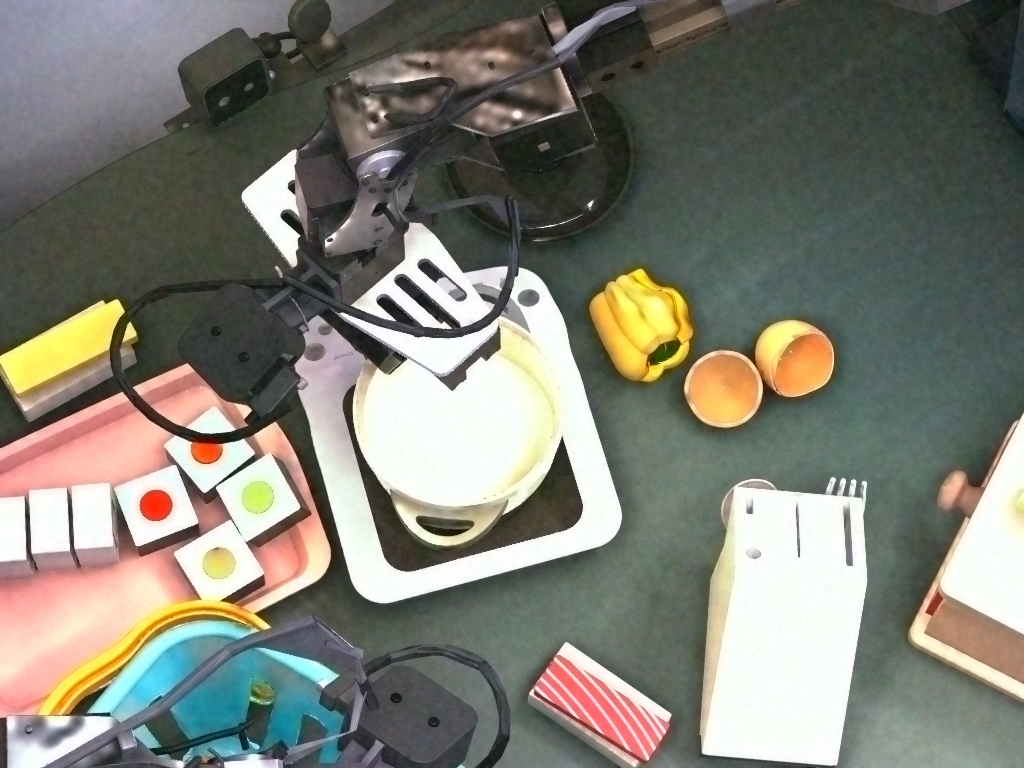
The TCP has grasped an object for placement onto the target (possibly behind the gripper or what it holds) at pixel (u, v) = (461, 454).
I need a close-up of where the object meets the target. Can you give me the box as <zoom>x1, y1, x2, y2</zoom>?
<zoom>200, 148, 820, 768</zoom>
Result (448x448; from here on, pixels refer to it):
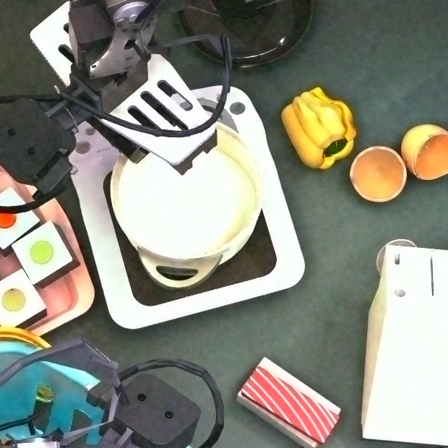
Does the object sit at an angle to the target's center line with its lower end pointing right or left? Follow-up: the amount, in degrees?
right, 3 degrees
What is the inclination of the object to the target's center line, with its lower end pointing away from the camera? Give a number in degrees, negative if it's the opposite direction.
-2
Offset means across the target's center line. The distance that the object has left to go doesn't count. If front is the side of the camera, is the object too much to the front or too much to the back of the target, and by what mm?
Too much to the back, 1 mm.
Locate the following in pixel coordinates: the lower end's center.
(189,213)
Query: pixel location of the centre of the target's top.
(189,221)
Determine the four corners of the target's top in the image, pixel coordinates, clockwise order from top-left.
(66,162), (259,112), (312,281), (115,334)
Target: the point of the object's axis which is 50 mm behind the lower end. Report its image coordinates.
(187,189)
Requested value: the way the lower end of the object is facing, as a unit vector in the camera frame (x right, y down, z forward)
[0.02, 0.37, 0.93]
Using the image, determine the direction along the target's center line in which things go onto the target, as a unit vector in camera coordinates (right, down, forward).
[-0.03, 0.33, 0.94]
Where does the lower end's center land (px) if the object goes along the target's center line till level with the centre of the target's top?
(189,219)
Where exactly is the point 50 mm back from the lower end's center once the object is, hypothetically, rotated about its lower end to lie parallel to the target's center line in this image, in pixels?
(191,192)
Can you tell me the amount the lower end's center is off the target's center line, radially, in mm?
1 mm
